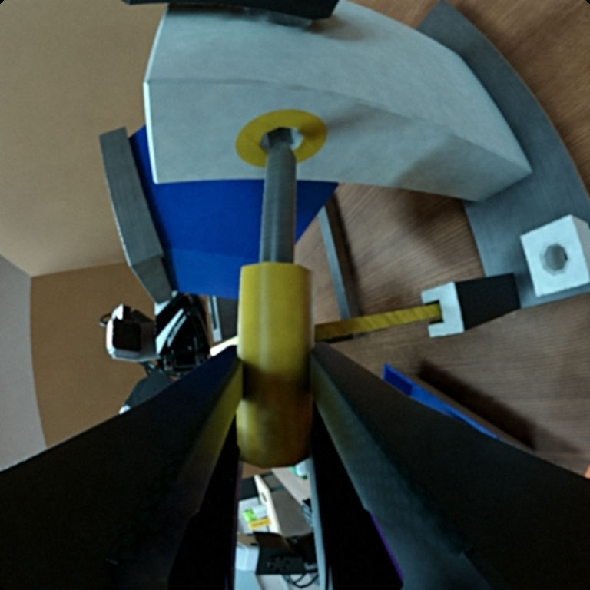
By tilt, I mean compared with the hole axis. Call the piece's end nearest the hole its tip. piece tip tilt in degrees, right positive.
12
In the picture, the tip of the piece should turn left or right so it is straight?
left
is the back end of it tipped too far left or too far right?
left
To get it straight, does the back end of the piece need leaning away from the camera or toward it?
Away from the camera
